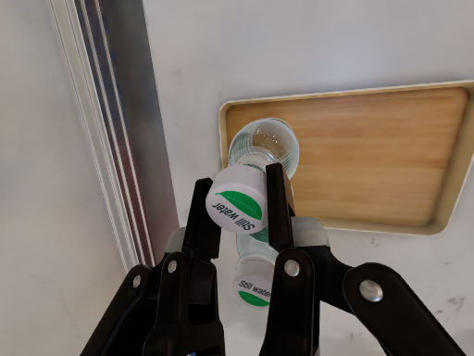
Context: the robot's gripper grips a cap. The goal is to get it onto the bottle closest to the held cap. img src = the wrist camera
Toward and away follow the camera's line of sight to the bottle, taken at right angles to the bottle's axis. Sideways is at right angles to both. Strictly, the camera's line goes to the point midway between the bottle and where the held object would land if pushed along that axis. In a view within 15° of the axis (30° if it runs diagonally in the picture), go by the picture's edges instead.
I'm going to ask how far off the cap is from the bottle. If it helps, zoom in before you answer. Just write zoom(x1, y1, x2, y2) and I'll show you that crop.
zoom(180, 140, 290, 250)
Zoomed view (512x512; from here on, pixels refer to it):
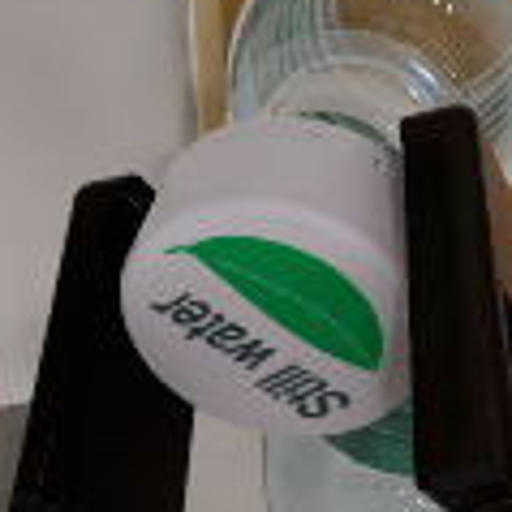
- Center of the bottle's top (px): (322, 201)
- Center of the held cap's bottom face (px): (296, 240)
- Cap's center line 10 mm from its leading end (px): (278, 298)
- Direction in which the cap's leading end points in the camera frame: [0.22, -0.54, 0.81]
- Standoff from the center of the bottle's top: 4 mm
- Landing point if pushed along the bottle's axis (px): (304, 225)

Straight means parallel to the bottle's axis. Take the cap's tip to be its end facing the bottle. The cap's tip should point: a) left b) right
b

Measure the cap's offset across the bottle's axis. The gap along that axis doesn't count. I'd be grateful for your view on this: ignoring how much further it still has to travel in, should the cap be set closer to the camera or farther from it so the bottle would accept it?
closer

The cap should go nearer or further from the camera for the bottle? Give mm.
Nearer, 4 mm.

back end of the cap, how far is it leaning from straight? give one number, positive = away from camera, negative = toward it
+12.4°

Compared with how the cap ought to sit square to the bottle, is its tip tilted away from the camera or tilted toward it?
Toward it

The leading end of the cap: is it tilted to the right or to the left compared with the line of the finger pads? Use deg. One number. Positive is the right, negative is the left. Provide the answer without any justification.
-0.7
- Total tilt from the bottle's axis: 14.1°
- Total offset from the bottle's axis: 4 mm
